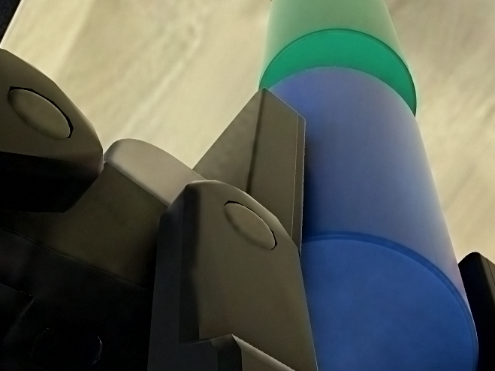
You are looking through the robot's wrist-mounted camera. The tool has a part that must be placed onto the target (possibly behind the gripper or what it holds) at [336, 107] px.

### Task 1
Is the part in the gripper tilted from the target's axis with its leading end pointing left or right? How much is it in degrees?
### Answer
0.6° right

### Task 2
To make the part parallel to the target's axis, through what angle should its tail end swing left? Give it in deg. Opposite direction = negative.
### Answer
-0.6

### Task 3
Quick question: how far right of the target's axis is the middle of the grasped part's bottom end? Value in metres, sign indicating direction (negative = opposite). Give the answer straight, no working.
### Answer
-0.0017

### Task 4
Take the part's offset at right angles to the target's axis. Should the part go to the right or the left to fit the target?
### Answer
It should go to the right.

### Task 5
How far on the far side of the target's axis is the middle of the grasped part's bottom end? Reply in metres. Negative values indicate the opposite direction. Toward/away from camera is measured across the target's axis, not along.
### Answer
-0.0005

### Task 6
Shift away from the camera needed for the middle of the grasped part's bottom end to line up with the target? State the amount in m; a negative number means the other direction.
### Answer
0.0005

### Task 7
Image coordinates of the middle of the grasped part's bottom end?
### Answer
(330, 153)

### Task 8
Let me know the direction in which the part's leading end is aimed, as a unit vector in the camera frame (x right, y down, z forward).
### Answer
[0.04, -0.34, 0.94]

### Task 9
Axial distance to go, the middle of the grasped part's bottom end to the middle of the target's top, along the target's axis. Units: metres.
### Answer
0.0239 m

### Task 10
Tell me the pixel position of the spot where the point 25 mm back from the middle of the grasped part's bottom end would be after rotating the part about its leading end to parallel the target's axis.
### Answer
(334, 219)

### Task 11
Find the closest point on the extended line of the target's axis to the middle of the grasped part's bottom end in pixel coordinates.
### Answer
(341, 155)
